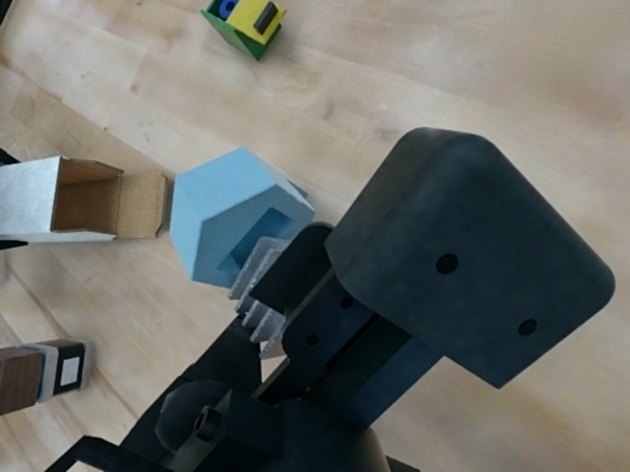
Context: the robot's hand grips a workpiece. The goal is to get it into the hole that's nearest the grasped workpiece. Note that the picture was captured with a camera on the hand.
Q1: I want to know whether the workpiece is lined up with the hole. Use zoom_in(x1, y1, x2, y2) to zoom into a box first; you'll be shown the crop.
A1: zoom_in(160, 170, 330, 340)
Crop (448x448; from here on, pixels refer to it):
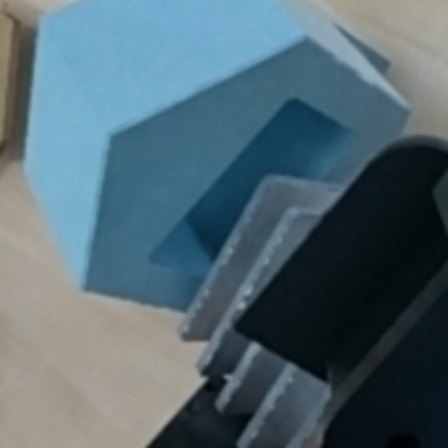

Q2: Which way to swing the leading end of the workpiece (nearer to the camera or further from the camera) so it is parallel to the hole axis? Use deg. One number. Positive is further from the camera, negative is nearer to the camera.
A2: -3

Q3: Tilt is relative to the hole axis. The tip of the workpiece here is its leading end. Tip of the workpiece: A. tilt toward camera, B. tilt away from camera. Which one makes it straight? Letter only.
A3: A

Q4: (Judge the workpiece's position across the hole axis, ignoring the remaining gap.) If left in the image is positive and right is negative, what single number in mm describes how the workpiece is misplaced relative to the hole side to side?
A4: +6 mm

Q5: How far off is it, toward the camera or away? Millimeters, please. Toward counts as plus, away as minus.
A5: -14 mm

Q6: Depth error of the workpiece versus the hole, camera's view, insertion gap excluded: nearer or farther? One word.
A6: farther

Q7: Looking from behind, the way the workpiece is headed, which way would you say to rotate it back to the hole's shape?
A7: Clockwise.
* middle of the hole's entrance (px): (256, 196)
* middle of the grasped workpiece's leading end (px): (261, 259)
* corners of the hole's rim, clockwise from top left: (291, 94), (361, 136), (226, 283), (144, 261)
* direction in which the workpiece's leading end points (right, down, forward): [-0.54, -0.59, 0.59]
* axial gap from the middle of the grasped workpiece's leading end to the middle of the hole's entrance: 3 mm
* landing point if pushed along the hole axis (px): (254, 248)
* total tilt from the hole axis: 3°
